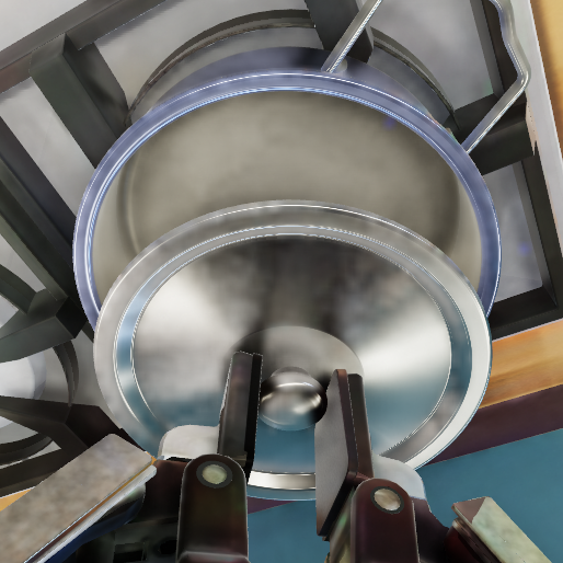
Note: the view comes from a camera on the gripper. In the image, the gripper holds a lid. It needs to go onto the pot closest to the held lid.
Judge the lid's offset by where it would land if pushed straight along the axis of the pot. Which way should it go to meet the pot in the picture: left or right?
Left

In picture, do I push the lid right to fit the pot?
No

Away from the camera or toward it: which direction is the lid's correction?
Toward the camera.

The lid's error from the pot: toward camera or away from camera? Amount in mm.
Away from camera, 24 mm.
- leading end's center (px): (291, 371)
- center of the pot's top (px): (285, 293)
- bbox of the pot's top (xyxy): [72, 73, 502, 436]
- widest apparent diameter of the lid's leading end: 339 px
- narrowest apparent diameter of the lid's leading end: 254 px
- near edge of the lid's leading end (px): (295, 222)
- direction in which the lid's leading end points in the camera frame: [0.03, -0.69, 0.73]
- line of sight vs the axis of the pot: 35°

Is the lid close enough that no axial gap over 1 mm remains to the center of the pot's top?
yes
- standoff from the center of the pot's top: 1 mm
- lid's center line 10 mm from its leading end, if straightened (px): (290, 398)
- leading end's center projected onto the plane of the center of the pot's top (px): (291, 369)
